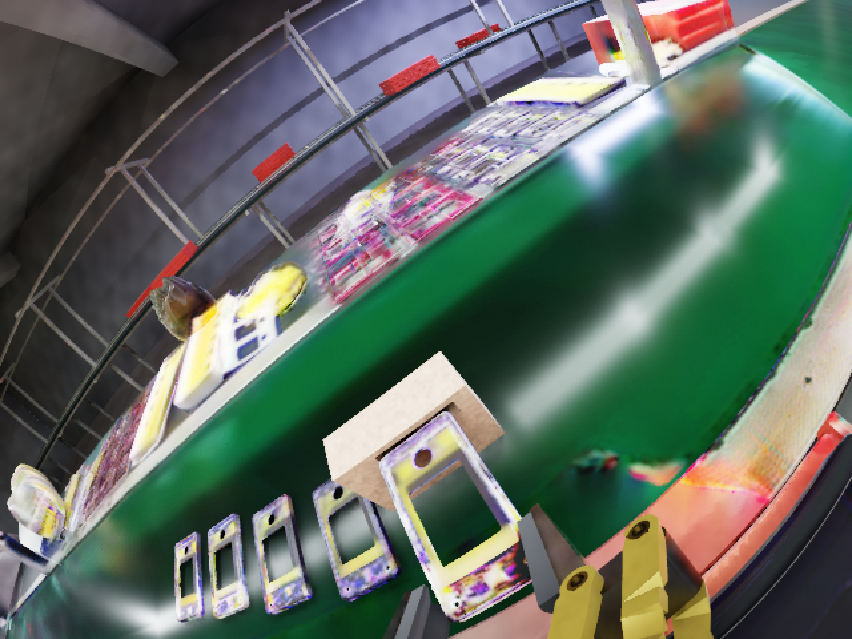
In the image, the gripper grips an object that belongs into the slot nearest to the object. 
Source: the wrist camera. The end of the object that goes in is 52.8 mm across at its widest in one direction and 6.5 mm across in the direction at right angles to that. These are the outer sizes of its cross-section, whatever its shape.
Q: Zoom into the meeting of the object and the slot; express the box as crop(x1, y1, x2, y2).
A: crop(320, 329, 630, 639)
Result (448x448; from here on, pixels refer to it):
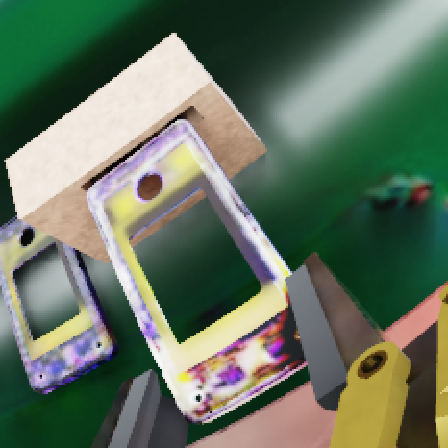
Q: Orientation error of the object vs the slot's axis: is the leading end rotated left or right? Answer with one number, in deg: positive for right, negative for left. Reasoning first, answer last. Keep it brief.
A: Leading end at [136, 157]
50 mm back along its center line: [187, 256]
If it were straight, that would be at [185, 255]
The difference has a component of 2.2 px right
At about 2.92 px/mm, that's 2.2 / 2.92 = 0.8 mm
Its tail end leans asin(0.8 / 50) = 1° that way, so its leading end points left
Final answer: -1
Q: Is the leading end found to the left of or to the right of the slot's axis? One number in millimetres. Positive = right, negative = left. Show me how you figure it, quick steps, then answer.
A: Leading end at [136, 157], slot at [141, 153]
Gap along the axis ≈ 2.9 mm
Pushed straight in, it lands at [133, 152]
Its miss has a component of 6.8 px left
Scale that way ≈ 2.45 px/mm
Offset = 6.8 / 2.45 = 2.8 mm
Final answer: -2.8
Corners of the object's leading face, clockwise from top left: [85, 189], [180, 116], [188, 123], [94, 195]
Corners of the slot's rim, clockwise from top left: [79, 187], [192, 104], [205, 118], [95, 197]
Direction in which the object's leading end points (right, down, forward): [-0.37, -0.48, 0.80]
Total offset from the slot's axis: 4.0 mm
